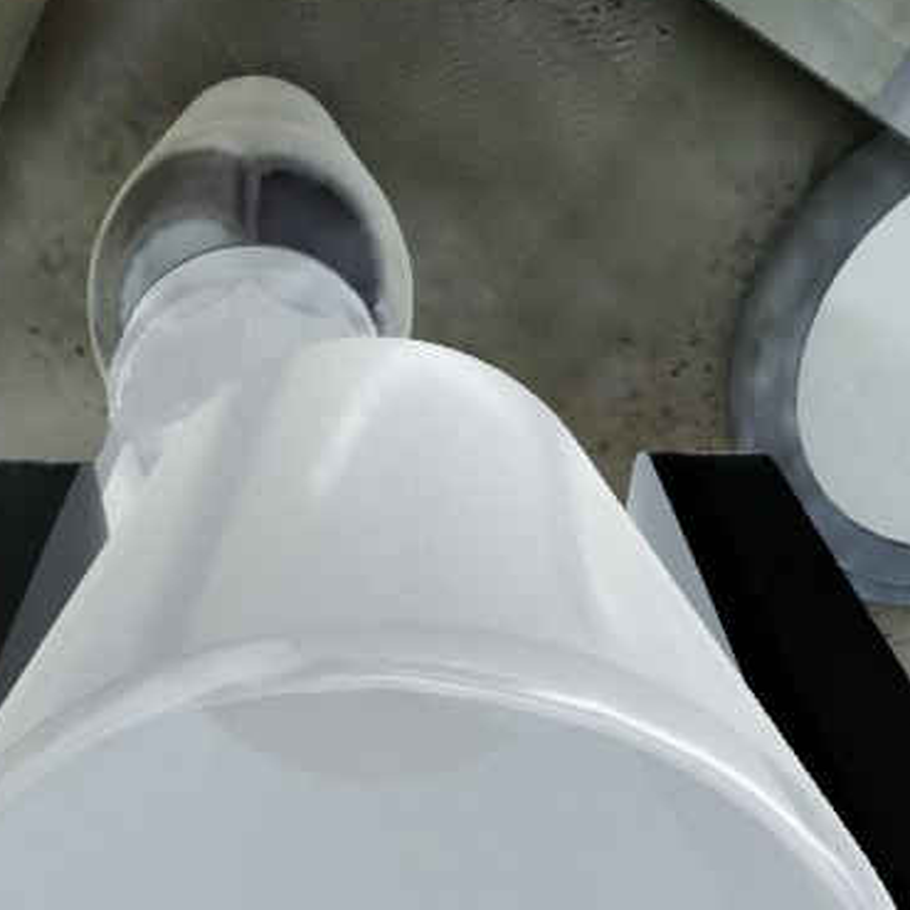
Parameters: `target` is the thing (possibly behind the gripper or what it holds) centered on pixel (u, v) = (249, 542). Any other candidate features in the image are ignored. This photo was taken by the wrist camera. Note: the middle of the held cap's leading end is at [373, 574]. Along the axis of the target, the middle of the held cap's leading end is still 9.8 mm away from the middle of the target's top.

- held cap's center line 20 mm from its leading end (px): [375, 741]
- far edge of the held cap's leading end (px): [384, 794]
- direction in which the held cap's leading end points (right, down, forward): [0.01, -0.15, 0.99]
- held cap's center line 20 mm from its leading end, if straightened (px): [417, 797]
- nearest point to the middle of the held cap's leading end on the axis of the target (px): [247, 615]
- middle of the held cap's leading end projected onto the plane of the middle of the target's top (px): [359, 506]
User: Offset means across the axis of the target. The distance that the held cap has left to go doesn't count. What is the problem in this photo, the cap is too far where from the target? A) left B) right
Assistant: B
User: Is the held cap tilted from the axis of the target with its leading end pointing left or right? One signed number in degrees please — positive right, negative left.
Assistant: 6
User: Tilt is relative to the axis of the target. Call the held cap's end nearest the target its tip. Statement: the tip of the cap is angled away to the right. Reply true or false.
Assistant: true
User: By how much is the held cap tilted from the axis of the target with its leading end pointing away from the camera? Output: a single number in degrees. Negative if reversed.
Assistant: 10
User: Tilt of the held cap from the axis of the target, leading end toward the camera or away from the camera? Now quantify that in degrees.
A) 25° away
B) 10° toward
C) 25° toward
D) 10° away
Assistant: D
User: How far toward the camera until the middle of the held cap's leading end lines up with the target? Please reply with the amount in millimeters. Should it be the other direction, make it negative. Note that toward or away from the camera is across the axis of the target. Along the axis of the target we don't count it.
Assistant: -2.4
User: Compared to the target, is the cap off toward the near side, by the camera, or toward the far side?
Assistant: Toward the near side, 2.4 mm.
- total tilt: 12°
